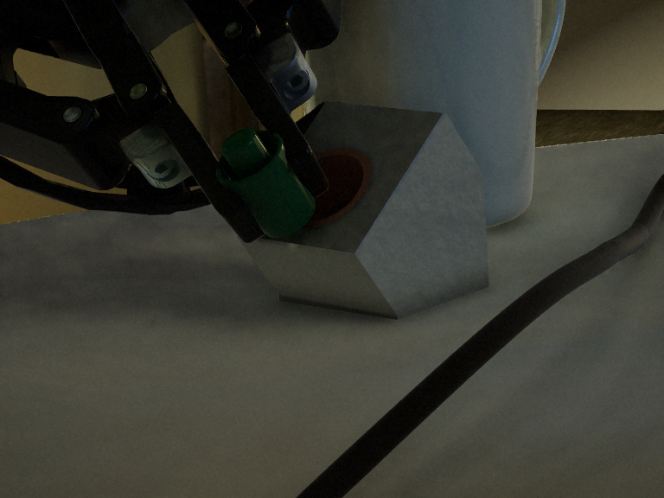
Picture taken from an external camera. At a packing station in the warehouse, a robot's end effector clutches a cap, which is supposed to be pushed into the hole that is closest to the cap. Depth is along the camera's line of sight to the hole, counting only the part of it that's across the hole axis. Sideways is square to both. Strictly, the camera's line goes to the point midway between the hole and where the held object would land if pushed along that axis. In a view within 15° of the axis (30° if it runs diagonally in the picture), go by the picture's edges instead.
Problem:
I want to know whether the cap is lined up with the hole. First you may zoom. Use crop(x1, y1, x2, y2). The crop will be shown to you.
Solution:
crop(160, 100, 380, 320)
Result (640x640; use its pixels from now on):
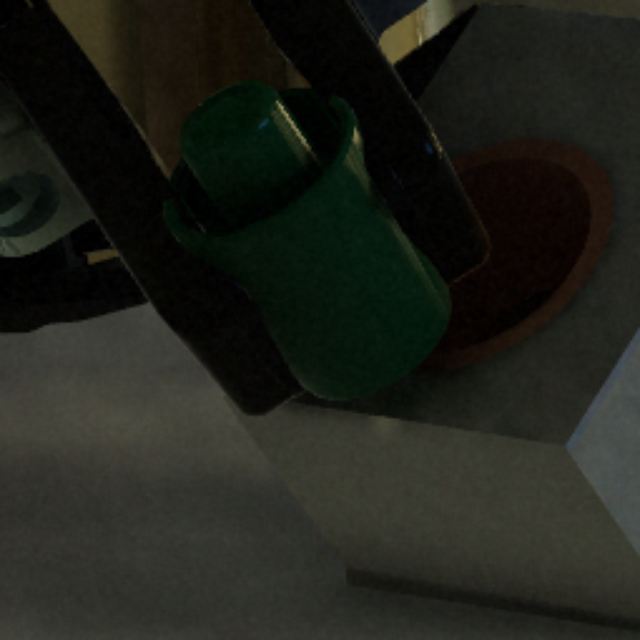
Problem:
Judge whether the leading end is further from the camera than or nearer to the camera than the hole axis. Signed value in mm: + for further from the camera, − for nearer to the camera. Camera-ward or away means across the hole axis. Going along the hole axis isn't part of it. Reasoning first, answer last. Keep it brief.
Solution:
Leading end at (375, 337), hole at (474, 255)
Gap along the axis ≈ 3.0 mm
Pushed straight in, it lands at (390, 359)
Its miss has a component of 37.9 px nearer to the camera
Scale that way ≈ 6.92 px/mm
Offset = 37.9 / 6.92 = 5.5 mm
Answer: -5.5
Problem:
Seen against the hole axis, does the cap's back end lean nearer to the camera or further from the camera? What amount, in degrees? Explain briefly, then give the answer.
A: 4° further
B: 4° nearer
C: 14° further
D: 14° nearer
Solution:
Leading end at (375, 337)
20 mm back along its center line: (267, 179)
If it were straight, that would be at (271, 188)
The difference has a component of 10.4 px further from the camera
At about 6.86 px/mm, that's 10.4 / 6.86 = 1.5 mm
Its back end leans asin(1.5 / 20) = 4° that way, so its leading end points nearer to the camera
Answer: A
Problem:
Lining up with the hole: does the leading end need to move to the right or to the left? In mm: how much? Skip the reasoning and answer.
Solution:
right, 11.4 mm
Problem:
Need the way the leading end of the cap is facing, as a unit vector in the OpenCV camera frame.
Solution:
[0.46, 0.68, 0.57]
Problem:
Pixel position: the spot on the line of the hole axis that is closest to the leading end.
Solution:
(459, 233)
